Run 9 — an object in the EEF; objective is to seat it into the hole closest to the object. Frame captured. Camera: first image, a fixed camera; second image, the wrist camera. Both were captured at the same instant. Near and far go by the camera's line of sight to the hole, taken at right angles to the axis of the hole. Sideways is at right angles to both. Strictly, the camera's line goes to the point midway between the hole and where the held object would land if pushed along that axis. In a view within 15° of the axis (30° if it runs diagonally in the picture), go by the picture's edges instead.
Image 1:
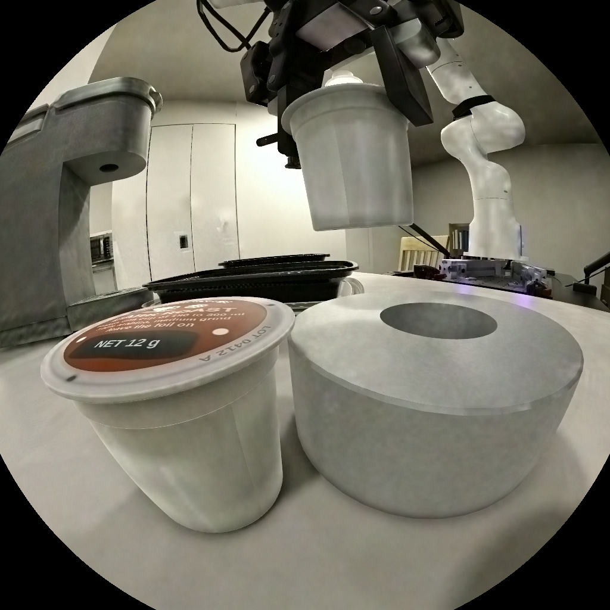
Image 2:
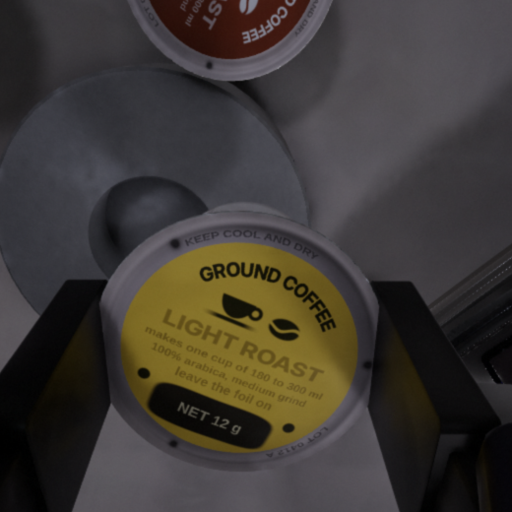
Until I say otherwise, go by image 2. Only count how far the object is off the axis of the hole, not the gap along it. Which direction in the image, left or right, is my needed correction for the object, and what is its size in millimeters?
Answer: Left, 26.7 mm
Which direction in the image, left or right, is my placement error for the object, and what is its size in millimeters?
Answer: Right, 26.7 mm
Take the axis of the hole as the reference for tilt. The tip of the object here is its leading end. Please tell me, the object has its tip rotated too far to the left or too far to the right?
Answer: Too far to the right.
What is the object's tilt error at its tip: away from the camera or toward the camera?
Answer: The tip is off by 4.6° away from the camera.
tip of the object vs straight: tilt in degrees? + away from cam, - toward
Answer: +4.6°
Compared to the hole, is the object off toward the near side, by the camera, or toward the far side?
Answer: Toward the near side, 10.2 mm.
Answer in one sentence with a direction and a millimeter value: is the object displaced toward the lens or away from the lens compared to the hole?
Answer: It is displaced 10.2 mm toward the lens.
